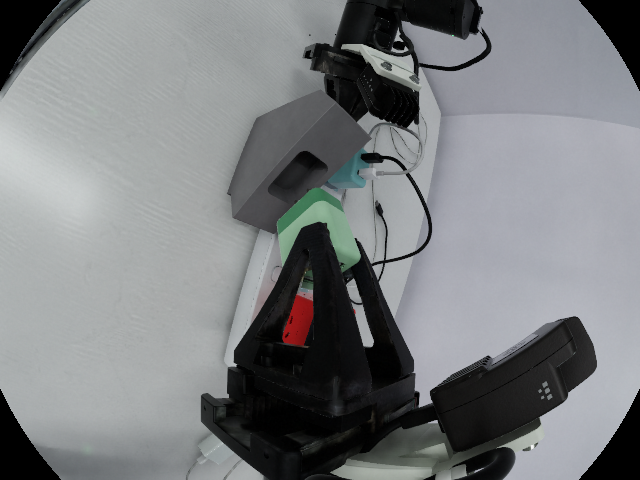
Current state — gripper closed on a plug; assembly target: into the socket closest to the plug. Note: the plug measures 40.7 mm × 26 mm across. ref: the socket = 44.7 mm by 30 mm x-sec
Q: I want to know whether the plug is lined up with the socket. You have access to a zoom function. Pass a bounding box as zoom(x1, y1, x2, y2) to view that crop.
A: zoom(220, 120, 350, 250)
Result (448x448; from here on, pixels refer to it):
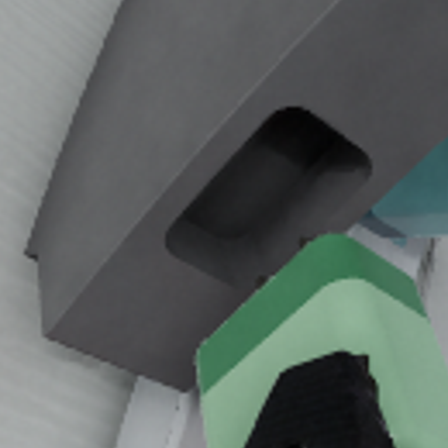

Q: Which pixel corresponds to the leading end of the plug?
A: (289, 262)

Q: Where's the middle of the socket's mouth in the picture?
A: (268, 204)

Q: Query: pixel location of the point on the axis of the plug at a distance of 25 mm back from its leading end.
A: (311, 353)

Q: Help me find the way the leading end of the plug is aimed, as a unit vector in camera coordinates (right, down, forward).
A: [-0.21, -0.78, 0.60]

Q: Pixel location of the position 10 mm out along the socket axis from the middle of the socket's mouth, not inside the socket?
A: (279, 230)

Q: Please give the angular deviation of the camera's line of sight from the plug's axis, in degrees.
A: 42 degrees

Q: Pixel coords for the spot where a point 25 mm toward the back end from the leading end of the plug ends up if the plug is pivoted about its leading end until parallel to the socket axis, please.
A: (324, 348)

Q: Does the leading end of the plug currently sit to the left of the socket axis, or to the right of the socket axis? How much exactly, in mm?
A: left, 0.8 mm

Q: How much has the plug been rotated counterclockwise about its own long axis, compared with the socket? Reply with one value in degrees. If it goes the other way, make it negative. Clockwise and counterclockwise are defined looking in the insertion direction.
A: 1

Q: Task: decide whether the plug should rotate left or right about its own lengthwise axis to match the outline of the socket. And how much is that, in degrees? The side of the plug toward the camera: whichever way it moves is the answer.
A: right, 1 degree

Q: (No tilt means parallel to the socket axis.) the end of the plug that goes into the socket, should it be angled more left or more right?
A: left

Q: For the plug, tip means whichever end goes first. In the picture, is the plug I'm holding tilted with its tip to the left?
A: No
